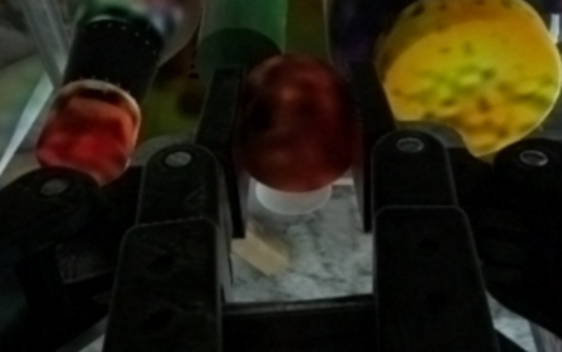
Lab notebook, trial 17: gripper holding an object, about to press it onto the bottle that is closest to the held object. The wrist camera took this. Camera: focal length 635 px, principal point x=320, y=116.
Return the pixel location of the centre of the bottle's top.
x=240, y=65

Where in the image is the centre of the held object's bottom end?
x=295, y=99

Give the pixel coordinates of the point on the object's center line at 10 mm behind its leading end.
x=296, y=126

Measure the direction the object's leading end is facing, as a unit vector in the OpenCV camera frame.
[-0.05, -0.60, 0.80]

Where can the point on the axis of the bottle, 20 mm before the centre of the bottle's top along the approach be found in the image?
x=234, y=123

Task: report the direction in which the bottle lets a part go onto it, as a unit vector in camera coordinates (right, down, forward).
[-0.04, -0.67, 0.74]

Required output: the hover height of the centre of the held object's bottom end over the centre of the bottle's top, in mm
9.7

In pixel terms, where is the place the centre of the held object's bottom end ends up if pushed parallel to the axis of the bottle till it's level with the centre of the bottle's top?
x=294, y=72

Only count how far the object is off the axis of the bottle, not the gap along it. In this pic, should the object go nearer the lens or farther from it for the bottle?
Nearer

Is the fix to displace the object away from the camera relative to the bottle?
No

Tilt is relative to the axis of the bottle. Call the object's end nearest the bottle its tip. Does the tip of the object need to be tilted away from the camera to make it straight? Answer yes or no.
no

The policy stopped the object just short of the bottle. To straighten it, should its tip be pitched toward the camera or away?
Its tip should be pitched toward the camera.

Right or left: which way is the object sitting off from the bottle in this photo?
right

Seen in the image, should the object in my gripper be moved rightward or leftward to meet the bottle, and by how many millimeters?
Leftward, 13.0 mm

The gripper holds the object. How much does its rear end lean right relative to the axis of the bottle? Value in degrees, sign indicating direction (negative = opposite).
0
